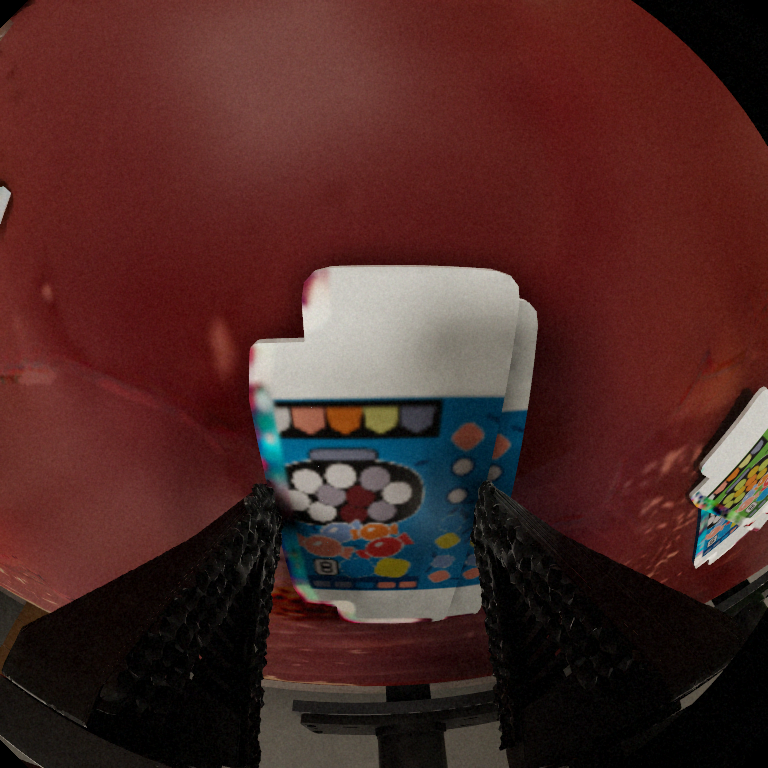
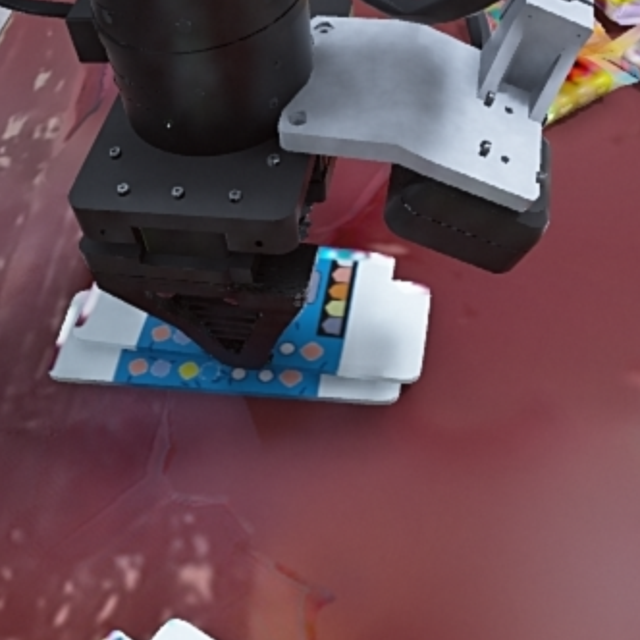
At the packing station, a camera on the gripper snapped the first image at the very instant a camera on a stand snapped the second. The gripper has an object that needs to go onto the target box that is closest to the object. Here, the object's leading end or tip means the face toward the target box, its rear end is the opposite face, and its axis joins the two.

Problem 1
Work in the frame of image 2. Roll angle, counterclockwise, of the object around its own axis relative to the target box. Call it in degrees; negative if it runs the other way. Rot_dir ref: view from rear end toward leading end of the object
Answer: -4.0
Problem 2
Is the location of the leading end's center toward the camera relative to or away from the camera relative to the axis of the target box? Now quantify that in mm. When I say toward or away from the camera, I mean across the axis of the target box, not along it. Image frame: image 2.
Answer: away, 8 mm
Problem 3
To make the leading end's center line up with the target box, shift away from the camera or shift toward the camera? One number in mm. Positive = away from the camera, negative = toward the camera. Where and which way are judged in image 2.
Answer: -8
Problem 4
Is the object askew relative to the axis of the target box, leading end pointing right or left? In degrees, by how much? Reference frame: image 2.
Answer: 0.0°
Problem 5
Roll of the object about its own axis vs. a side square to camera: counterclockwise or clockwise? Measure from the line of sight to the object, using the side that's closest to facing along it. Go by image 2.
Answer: clockwise
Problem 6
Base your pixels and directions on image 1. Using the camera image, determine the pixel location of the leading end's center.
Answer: (375, 511)
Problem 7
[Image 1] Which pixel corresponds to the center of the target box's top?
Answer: (414, 526)
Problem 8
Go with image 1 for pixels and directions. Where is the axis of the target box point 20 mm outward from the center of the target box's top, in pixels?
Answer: (420, 579)
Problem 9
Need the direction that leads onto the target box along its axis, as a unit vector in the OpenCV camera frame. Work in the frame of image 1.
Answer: [-0.03, -0.44, 0.90]
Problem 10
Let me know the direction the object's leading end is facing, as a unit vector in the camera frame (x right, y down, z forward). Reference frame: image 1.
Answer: [-0.02, -0.44, 0.90]
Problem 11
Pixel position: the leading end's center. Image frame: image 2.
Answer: (252, 302)
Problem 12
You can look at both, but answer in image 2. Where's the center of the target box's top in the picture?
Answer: (226, 325)
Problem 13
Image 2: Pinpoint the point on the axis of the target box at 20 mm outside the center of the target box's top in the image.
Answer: (218, 292)
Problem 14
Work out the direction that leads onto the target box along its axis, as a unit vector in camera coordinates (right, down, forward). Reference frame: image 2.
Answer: [0.15, 0.57, 0.80]
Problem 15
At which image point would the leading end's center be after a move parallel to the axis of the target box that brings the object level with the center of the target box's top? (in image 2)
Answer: (253, 304)
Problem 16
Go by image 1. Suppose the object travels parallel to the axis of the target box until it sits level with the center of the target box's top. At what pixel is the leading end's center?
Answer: (375, 509)
